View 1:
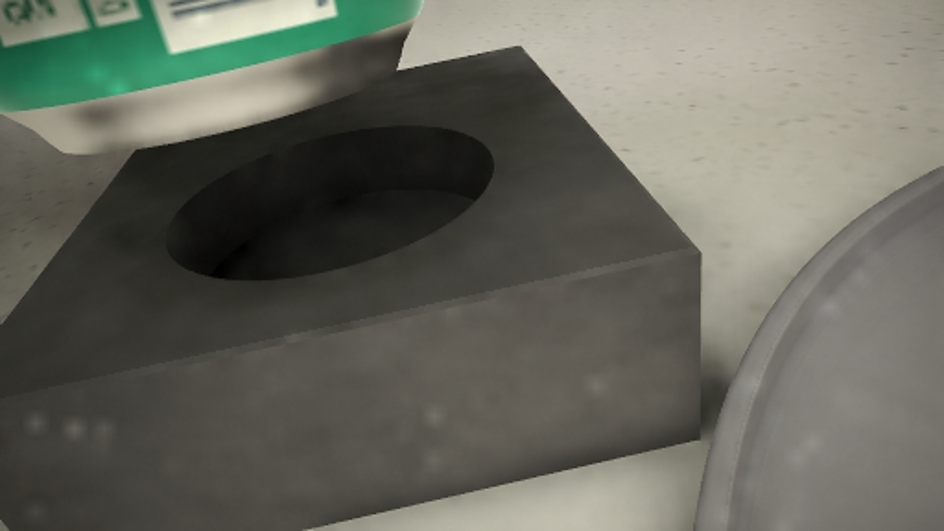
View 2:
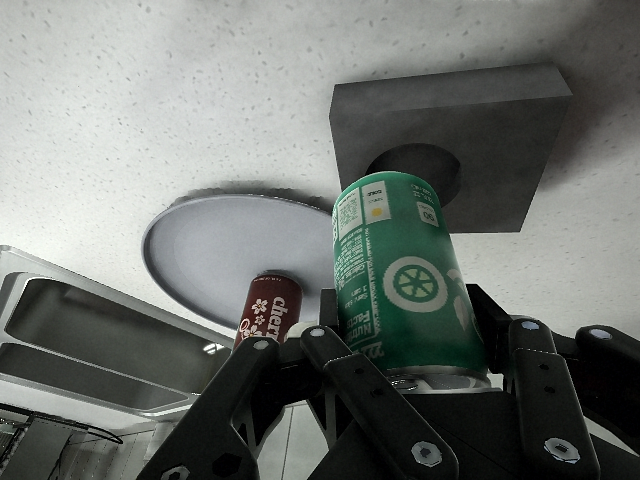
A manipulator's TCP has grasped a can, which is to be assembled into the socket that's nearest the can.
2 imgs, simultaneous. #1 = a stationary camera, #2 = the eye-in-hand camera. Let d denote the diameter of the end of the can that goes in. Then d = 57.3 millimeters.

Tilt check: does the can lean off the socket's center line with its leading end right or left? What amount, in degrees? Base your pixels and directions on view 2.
7 degrees left
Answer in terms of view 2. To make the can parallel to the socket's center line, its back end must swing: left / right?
Left
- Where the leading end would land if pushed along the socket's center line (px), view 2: (383, 176)
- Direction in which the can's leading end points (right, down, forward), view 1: [0.19, 0.89, 0.41]
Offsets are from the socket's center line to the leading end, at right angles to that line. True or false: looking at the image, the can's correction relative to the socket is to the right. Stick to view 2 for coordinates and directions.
True
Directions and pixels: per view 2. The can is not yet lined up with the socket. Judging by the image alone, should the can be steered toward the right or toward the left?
Toward the right
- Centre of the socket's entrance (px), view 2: (412, 183)
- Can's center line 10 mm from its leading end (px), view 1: (213, 29)
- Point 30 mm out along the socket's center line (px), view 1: (280, 15)
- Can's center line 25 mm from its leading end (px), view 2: (388, 236)
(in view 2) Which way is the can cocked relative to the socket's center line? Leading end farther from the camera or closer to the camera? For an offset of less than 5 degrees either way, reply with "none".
none
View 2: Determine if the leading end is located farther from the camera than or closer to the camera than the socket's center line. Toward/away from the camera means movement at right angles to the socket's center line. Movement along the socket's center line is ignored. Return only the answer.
Closer
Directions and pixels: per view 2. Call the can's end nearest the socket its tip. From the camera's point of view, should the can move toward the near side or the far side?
Toward the far side.
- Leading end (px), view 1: (237, 103)
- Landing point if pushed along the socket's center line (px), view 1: (286, 241)
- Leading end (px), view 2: (382, 203)
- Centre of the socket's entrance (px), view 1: (332, 188)
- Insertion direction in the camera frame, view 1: [0.16, 0.84, 0.52]
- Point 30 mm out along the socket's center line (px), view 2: (414, 220)
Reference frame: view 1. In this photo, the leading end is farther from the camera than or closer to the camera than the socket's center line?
Closer
